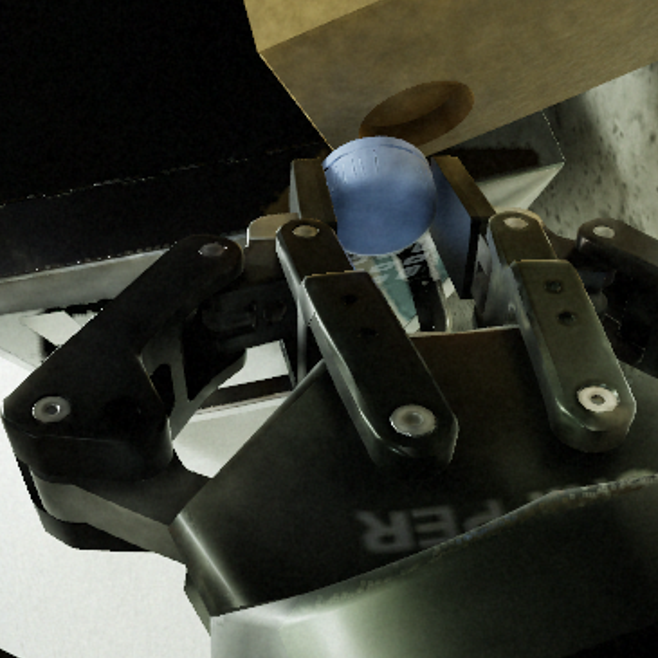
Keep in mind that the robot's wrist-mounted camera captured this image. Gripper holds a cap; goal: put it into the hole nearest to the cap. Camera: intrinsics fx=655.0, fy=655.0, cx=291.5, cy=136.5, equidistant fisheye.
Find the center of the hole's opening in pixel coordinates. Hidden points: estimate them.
(416, 118)
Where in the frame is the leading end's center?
(371, 182)
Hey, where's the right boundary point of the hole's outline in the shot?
(474, 97)
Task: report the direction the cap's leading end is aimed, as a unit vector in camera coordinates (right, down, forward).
[-0.05, -0.62, 0.78]
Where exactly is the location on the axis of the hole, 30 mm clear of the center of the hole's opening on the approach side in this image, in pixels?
(453, 213)
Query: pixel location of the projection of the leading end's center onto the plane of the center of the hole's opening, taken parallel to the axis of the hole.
(356, 137)
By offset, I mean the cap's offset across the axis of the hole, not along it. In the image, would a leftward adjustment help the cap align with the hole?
No
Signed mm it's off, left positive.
17.7 mm
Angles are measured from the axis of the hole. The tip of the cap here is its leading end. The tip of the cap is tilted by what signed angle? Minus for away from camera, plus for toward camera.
-23°
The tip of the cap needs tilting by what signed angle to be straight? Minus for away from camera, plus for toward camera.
+23°
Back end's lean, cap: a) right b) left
b
